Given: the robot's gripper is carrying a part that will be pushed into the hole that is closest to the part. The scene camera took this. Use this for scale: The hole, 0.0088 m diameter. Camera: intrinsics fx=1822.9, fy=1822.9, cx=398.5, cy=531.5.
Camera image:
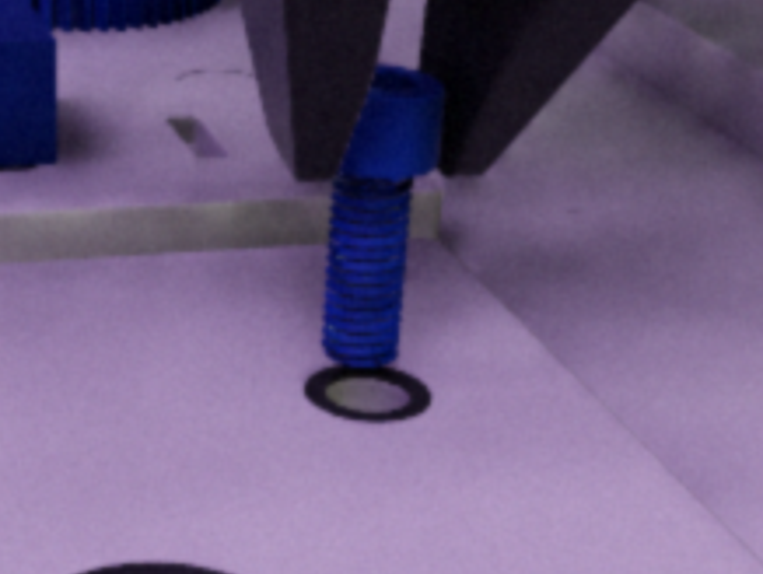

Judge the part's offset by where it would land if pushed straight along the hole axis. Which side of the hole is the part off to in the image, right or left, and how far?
Left, 1.2 mm
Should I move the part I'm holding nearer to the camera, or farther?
I should move it nearer.
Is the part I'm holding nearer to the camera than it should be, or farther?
It's farther than it should be.
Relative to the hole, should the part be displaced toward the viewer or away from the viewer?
Toward the viewer
